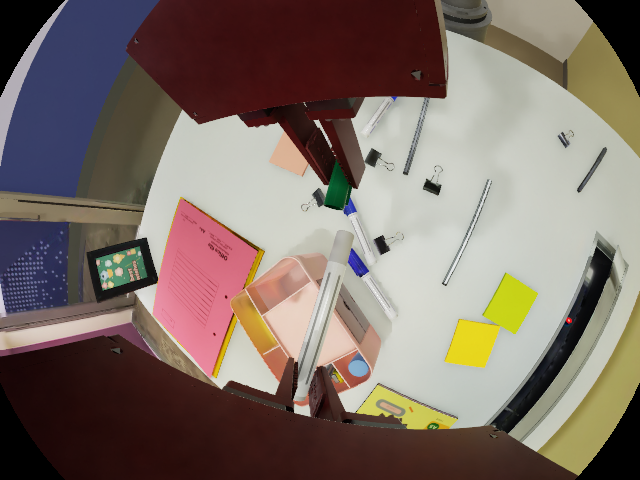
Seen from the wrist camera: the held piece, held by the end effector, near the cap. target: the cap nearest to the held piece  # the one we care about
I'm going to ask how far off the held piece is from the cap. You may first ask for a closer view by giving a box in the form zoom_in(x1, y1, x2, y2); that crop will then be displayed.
zoom_in(290, 180, 400, 290)
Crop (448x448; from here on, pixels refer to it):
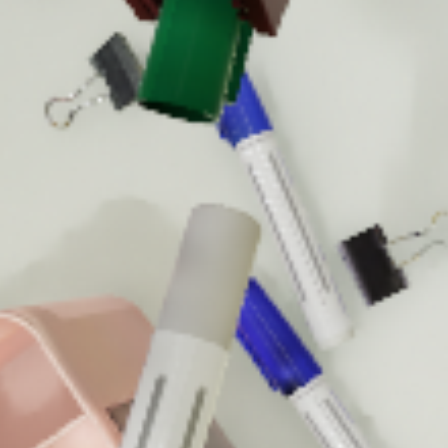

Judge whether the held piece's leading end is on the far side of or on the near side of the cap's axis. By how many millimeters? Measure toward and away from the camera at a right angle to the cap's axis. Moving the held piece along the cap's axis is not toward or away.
Can't tell exactly from this view: somewhere between 11.0 mm to the near side and 8.0 mm to the far side. I'd look again from closer, or from another side.

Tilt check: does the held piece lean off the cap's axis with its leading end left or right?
right

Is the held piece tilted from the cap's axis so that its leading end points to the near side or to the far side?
far side

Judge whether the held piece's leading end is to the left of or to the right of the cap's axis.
right

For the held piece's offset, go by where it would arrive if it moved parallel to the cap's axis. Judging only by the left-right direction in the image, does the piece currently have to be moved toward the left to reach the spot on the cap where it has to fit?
Yes

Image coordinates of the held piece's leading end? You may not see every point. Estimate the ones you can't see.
[227, 217]

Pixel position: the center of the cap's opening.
[177, 112]

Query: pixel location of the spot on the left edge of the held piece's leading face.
[191, 207]

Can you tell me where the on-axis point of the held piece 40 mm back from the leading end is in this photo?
[165, 433]

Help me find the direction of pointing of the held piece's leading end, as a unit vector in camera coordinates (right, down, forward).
[0.29, -0.92, 0.28]

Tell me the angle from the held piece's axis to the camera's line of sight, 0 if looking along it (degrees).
70.6 degrees

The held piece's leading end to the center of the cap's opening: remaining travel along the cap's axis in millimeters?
17.3 mm

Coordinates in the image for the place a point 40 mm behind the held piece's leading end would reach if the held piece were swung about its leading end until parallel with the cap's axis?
[172, 434]

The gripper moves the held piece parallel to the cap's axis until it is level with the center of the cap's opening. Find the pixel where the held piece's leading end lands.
[249, 124]
